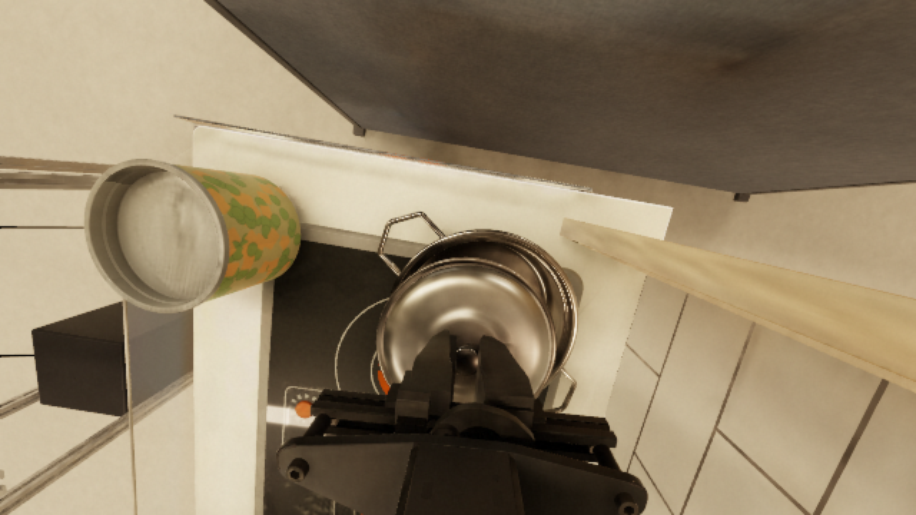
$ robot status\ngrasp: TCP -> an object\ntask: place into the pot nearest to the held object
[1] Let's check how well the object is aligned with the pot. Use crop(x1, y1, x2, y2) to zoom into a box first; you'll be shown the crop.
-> crop(300, 165, 650, 515)
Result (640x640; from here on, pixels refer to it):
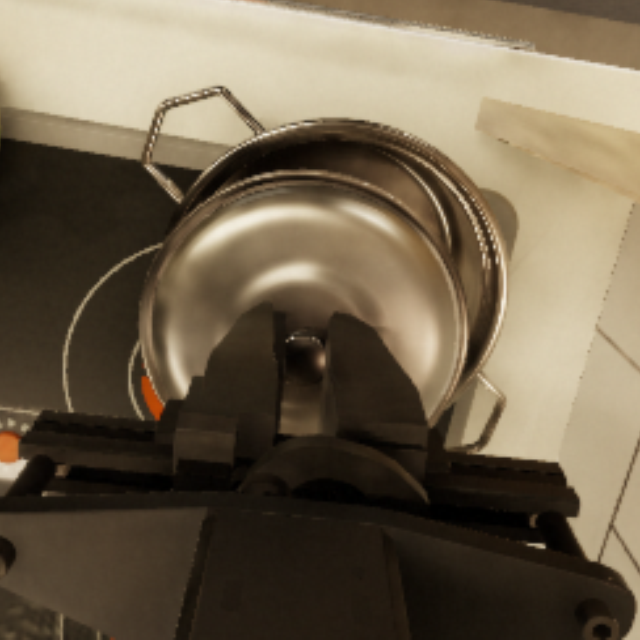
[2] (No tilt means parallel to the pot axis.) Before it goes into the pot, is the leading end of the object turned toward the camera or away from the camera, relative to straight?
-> away
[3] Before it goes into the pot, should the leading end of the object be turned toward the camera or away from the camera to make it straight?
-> toward
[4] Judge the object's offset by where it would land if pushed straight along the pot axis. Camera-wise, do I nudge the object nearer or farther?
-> nearer
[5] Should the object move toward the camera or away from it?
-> toward
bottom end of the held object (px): [302, 330]
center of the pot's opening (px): [332, 293]
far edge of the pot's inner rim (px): [340, 439]
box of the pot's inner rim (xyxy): [169, 132, 497, 438]
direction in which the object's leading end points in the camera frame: [0.03, -0.14, 0.99]
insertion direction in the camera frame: [0.02, -0.20, 0.98]
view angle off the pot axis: 24.0°
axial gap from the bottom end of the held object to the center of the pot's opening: 5.8 mm
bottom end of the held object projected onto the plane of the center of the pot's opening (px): [302, 321]
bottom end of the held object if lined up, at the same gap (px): [333, 302]
